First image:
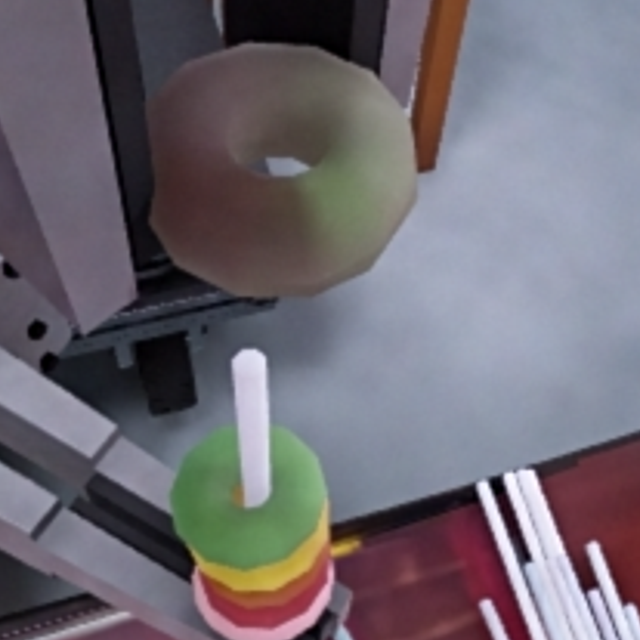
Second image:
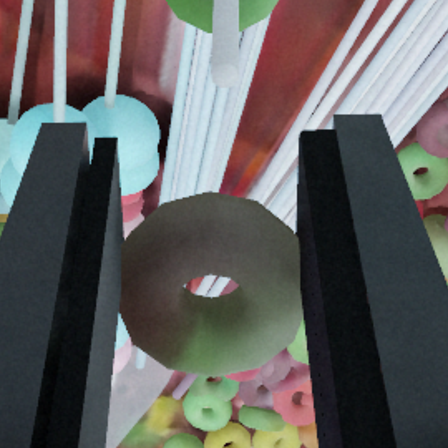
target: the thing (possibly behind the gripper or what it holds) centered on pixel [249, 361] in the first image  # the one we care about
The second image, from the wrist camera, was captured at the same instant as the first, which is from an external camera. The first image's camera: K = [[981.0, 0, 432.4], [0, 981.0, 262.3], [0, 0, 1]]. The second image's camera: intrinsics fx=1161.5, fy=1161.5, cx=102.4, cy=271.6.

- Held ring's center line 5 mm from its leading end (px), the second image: (211,294)
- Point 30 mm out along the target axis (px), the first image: (242,141)
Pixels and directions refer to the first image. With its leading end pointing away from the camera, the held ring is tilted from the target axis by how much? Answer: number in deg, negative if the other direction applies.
-0.2
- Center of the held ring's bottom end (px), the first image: (276,204)
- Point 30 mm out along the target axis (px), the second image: (228,221)
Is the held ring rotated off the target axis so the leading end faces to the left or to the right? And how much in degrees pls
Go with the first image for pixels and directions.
0.5° left
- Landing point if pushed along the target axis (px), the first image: (274,407)
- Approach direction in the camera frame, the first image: [-0.13, 0.58, 0.80]
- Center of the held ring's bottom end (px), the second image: (211,262)
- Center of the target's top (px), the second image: (225,76)
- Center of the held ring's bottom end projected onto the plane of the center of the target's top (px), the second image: (211,117)
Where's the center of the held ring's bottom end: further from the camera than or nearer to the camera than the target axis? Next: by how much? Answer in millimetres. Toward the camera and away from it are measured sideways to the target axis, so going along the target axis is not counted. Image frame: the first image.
5 mm nearer
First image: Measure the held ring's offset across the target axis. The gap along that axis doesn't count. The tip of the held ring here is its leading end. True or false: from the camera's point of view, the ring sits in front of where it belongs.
True
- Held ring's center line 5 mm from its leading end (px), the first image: (278,153)
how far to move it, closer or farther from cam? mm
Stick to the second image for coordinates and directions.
closer, 5 mm
